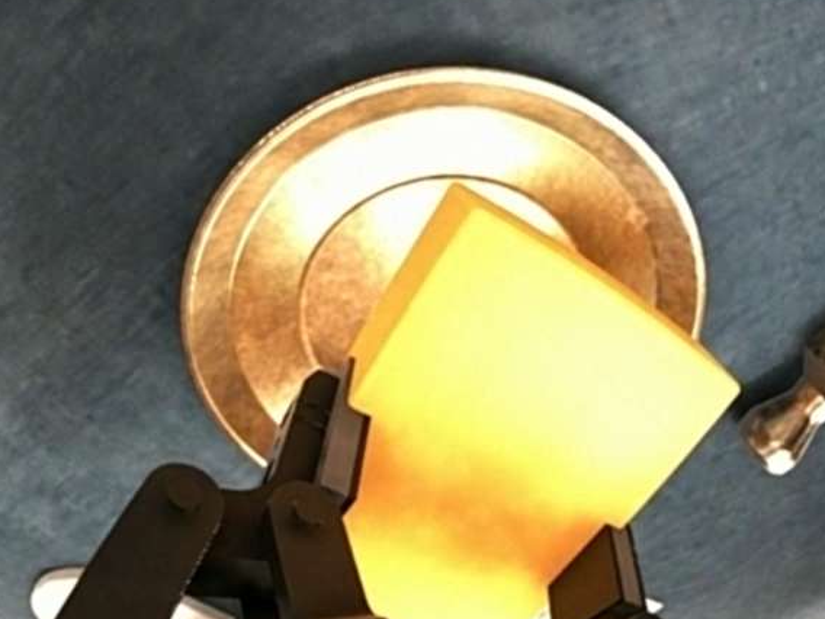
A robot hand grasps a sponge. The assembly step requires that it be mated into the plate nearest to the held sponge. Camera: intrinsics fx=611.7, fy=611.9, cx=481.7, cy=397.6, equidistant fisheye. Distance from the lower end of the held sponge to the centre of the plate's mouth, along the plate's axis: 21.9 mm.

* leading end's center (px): (466, 441)
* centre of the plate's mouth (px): (453, 347)
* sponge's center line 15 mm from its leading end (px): (473, 479)
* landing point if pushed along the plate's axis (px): (456, 385)
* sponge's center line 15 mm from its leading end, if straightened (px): (474, 488)
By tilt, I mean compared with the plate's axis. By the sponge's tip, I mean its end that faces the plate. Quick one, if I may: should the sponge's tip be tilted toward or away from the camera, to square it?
Toward
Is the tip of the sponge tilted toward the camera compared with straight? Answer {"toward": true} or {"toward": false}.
{"toward": false}
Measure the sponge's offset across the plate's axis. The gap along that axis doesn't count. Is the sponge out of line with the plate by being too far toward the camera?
No
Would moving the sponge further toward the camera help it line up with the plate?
Yes
